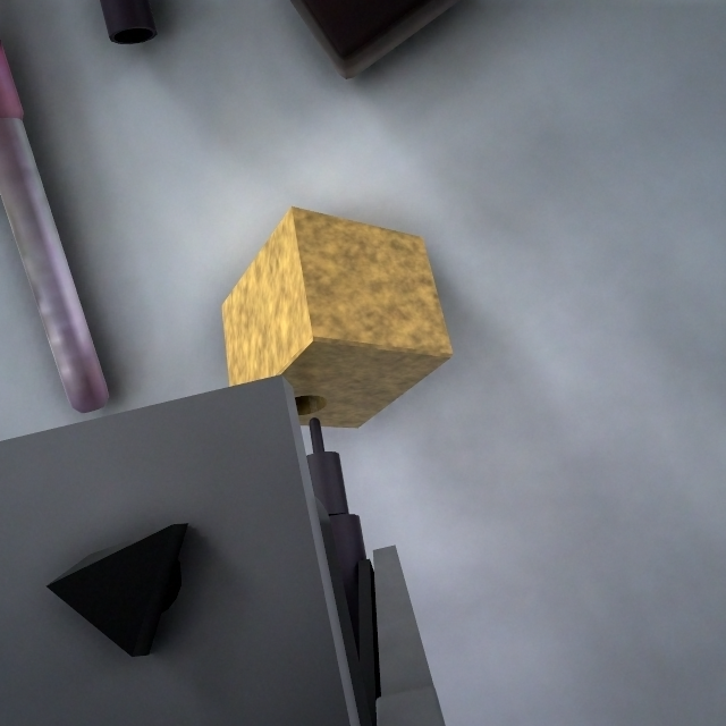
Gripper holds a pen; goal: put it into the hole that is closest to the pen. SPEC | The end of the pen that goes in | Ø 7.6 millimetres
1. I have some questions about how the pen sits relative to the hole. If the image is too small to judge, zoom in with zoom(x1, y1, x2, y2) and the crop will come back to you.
zoom(170, 370, 350, 550)
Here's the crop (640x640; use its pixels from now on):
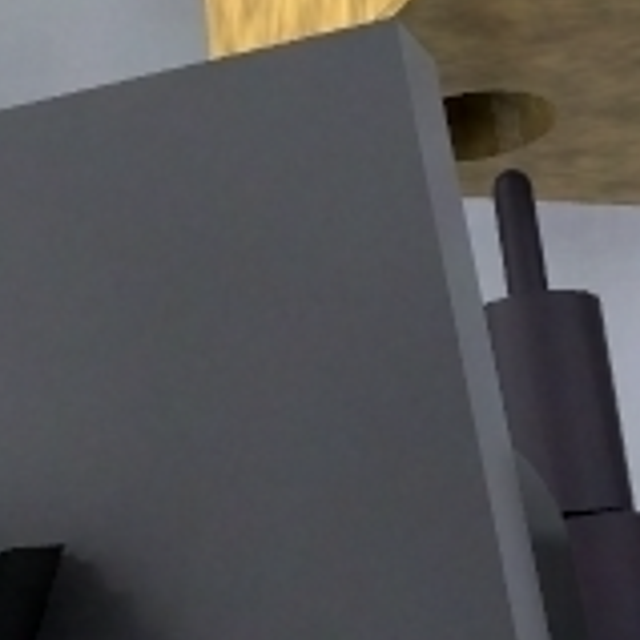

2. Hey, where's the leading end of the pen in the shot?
(509, 170)

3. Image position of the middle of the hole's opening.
(470, 127)

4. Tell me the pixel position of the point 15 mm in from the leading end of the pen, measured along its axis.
(550, 433)

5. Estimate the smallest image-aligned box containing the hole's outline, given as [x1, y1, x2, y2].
[383, 90, 557, 162]

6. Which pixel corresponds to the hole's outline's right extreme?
(558, 113)

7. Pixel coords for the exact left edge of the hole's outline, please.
(382, 141)

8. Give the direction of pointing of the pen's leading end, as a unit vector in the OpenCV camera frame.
[-0.17, -0.90, 0.40]

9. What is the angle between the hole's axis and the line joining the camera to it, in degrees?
67°

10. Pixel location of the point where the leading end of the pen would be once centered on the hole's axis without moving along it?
(478, 175)

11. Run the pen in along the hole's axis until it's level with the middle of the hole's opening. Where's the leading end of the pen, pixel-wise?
(501, 123)

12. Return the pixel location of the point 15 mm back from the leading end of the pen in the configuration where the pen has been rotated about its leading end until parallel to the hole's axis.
(549, 431)

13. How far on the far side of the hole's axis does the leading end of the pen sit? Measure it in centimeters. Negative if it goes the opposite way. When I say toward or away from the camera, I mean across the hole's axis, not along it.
0.01

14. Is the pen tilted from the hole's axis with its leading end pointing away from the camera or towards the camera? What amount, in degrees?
Towards, 2°

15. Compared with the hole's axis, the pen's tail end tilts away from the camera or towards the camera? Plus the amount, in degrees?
Away, 2°

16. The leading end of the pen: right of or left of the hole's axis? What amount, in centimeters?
Right, 0.17 cm

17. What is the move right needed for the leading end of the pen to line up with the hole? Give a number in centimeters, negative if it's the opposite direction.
-0.17
